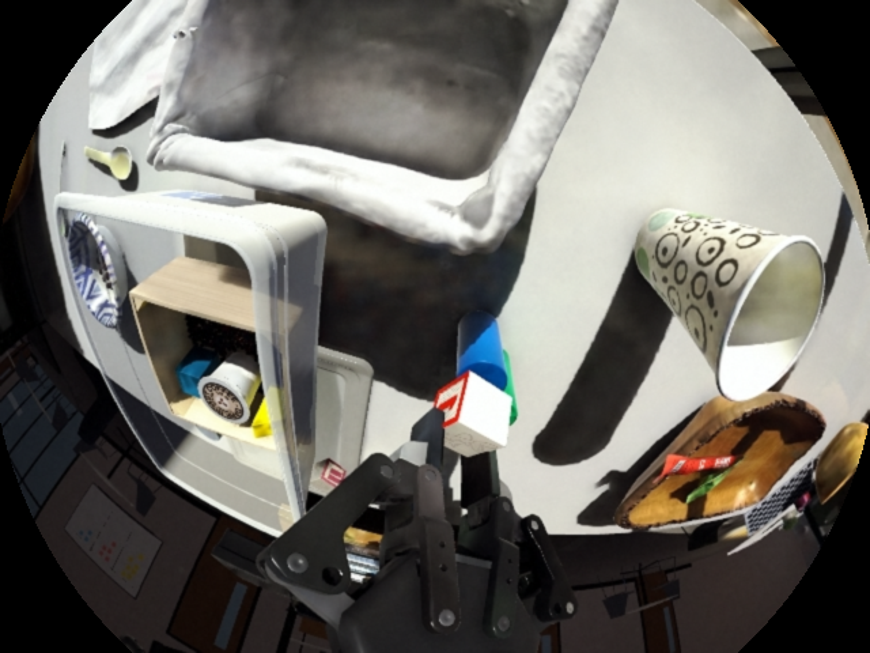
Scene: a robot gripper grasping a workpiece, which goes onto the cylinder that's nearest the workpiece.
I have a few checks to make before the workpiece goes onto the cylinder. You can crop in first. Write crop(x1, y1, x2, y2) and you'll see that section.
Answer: crop(410, 330, 550, 470)
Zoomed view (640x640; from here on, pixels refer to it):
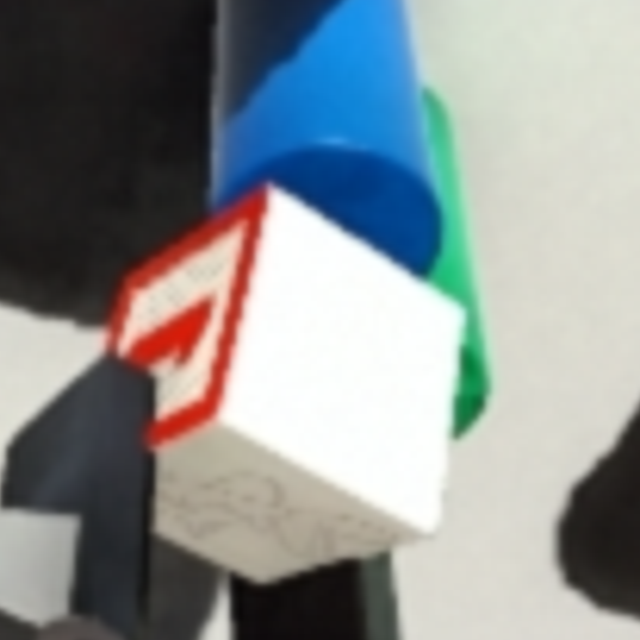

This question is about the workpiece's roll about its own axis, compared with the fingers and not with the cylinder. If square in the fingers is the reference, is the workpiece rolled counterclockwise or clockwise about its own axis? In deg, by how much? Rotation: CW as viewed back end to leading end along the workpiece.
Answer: 0°

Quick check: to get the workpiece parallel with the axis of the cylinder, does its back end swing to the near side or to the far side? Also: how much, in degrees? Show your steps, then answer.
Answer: If it were straight, the workpiece would be seen about 43° from end-on
It's seen about 56° from end-on
Its back end leans 56 - 43 = 13° to the far side, so its leading end points to the near side
=> 13° to the near side

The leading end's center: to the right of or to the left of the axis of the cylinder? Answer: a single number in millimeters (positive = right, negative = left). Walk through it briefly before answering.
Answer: Leading end at (292, 292), cylinder at (327, 238)
Gap along the axis ≈ 7.5 mm
Pushed straight on, it lands at (292, 251)
Its miss has a component of 35.7 px left
Scale that way ≈ 8.0 px/mm
Offset = 35.7 / 8.0 = 4.5 mm
=> -4.5

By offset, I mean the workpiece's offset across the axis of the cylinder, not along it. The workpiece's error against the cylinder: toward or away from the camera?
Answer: Away

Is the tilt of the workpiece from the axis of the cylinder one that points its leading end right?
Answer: yes

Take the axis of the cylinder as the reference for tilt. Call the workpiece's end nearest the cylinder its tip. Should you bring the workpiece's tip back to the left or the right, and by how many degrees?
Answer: The left, 10°

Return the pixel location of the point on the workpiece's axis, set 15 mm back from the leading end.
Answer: (270, 398)

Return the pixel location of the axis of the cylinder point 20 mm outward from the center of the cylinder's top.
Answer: (332, 353)

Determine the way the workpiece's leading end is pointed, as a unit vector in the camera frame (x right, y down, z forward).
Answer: [0.25, -0.67, 0.70]

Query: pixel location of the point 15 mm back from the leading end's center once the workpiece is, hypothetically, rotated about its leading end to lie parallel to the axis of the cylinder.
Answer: (293, 382)
